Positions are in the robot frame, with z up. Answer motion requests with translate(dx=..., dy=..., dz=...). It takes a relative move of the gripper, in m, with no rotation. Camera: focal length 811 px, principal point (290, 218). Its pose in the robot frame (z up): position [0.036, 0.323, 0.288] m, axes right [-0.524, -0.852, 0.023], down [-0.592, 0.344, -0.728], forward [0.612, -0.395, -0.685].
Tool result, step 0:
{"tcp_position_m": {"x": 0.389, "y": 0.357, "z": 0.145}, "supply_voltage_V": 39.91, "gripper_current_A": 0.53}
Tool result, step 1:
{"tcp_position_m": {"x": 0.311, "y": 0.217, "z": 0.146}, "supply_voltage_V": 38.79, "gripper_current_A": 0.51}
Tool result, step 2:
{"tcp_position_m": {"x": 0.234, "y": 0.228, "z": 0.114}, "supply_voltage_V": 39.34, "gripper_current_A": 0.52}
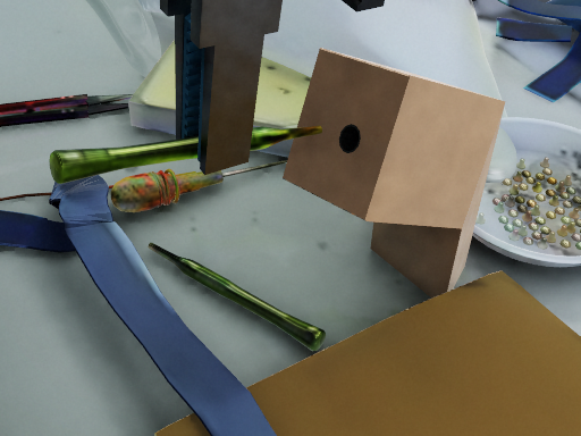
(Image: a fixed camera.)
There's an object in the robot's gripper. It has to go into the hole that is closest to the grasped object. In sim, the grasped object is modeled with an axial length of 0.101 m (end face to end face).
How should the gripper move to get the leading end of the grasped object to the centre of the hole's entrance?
translate(dx=-0.003, dy=-0.012, dz=-0.007)

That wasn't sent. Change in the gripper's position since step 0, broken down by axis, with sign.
{"x": -0.155, "y": -0.129, "z": -0.031}
